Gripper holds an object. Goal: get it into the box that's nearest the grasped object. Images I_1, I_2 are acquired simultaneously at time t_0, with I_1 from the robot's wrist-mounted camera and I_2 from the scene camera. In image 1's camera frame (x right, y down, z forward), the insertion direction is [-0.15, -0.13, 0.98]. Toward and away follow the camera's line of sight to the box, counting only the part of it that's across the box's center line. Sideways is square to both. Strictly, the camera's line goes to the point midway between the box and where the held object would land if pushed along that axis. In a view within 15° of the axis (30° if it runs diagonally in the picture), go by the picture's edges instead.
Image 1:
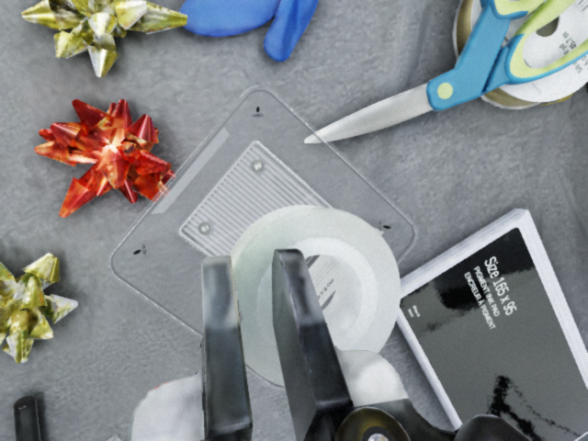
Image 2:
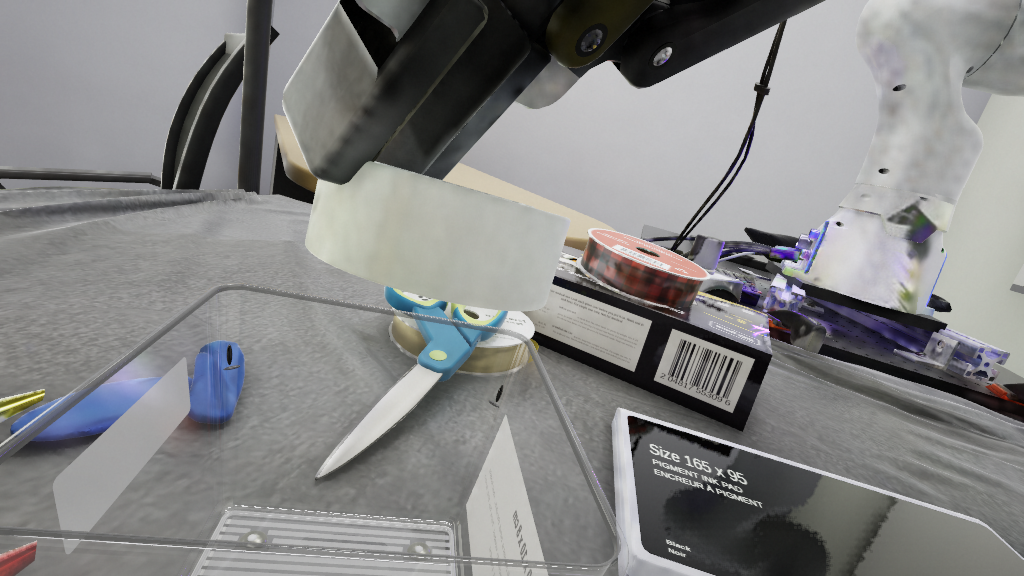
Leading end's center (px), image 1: [301, 282]
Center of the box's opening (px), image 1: [272, 248]
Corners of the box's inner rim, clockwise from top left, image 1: [258, 82], [420, 233], [284, 393], [103, 266]
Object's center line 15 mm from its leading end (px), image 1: [314, 295]
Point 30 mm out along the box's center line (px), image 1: [280, 268]
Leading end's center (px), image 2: [430, 271]
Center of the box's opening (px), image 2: [367, 381]
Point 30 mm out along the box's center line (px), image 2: [390, 259]
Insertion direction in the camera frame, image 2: [-0.24, 0.93, 0.27]
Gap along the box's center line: 29.0 mm
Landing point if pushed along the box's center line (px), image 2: [406, 385]
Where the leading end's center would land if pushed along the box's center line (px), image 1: [289, 260]

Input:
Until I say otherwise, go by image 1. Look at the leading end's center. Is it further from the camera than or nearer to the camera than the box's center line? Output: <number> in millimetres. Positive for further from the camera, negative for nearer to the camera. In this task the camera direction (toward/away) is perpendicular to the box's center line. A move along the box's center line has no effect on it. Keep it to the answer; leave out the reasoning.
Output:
8.0

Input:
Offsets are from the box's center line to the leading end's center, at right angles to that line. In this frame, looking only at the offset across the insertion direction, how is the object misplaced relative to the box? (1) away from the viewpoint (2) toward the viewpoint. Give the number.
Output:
1

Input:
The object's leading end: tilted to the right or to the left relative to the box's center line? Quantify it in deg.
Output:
Left, 6°

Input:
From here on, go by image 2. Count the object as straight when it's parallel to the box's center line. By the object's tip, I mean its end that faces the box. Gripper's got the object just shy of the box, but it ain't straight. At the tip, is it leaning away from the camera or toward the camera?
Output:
Toward

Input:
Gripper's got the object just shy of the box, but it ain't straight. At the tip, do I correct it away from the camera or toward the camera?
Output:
Away
